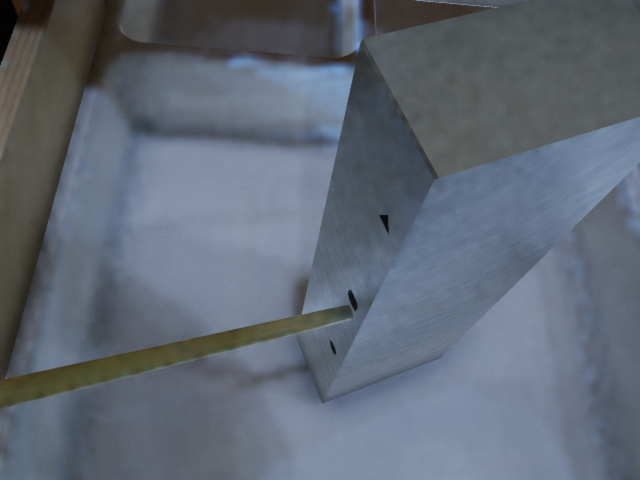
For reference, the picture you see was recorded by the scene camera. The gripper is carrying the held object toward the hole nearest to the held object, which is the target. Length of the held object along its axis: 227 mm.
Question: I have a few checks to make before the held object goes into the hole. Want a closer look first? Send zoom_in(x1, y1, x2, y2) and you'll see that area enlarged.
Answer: zoom_in(260, 250, 370, 360)
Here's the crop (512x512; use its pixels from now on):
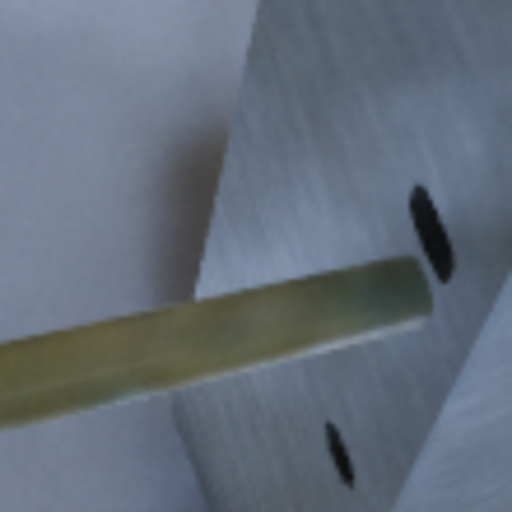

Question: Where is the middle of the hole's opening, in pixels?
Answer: [431, 233]

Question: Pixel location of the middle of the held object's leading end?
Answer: [414, 290]

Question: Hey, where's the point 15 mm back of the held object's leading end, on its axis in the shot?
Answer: [178, 346]

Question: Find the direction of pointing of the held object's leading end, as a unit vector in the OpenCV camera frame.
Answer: [0.90, -0.16, 0.41]

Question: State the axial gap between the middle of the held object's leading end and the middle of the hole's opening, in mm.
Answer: 2 mm

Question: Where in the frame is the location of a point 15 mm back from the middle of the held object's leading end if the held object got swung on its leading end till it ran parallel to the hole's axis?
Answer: [172, 375]

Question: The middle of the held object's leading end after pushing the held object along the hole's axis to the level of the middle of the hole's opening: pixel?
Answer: [443, 280]

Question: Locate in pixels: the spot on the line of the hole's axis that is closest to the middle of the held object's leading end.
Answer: [402, 243]

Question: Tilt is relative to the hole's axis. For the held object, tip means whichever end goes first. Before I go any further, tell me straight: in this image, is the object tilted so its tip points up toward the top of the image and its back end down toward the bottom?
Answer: No

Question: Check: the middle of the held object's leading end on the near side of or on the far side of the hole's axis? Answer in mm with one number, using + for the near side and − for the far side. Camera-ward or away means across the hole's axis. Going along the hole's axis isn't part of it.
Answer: -1

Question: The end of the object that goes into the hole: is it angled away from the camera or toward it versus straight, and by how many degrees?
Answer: Away from the camera, 11°

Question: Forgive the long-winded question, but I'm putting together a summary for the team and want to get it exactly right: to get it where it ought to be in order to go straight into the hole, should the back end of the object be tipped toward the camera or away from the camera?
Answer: Away
